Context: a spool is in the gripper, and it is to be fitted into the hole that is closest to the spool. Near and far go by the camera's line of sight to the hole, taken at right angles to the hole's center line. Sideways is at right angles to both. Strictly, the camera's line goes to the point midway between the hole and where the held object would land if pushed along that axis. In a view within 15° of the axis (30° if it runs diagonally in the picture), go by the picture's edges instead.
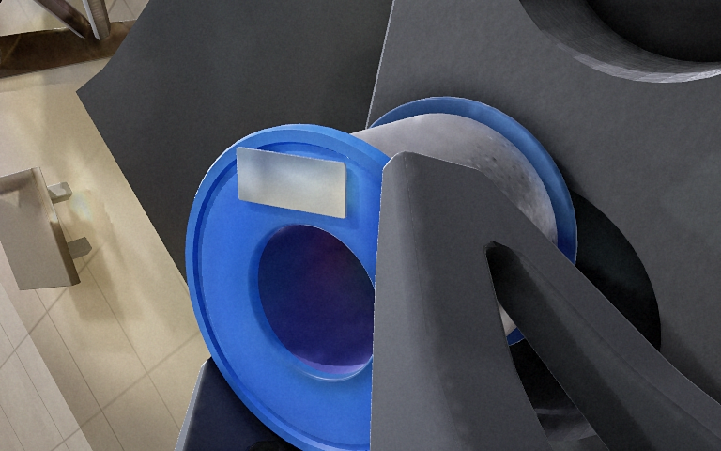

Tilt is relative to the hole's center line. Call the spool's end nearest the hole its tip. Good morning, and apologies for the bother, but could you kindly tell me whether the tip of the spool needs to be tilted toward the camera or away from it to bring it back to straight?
Toward
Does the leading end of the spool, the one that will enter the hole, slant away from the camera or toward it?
away
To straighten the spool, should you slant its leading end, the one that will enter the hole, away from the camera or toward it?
toward
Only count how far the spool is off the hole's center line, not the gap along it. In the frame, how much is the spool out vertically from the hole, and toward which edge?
19 mm, toward the top edge
